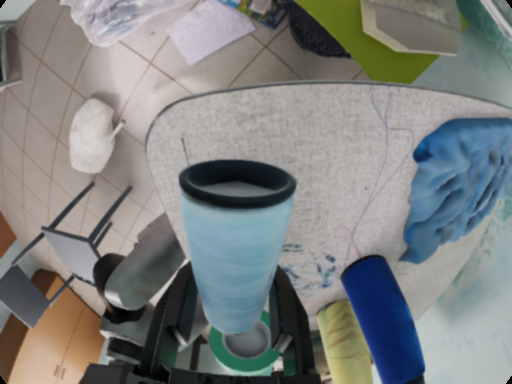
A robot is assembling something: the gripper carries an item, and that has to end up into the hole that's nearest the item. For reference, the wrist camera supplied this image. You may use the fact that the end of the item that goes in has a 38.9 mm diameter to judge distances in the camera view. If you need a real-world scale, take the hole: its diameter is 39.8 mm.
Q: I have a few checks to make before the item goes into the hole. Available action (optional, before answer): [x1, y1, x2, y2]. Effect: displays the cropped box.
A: [100, 94, 390, 384]
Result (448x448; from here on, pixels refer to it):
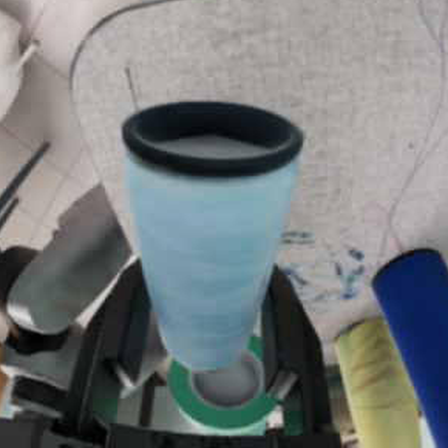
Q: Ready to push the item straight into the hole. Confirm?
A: No. Swing the item's rear end 9 degrees toward the viewer, pivoting on its leading end. Shift the item 11 mm to the right and 1 mm away from the viewer. Then guide it straight in.
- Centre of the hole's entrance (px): (226, 375)
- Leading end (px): (205, 348)
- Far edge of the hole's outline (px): (226, 345)
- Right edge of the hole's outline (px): (262, 374)
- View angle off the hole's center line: 20 degrees
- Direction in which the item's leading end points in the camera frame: [-0.08, 0.92, 0.39]
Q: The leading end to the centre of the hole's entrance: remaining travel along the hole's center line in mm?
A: Unclear from this far: roughly 35 to 56 mm. A closer look would help.
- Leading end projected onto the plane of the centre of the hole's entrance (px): (207, 377)
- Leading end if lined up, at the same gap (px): (228, 346)
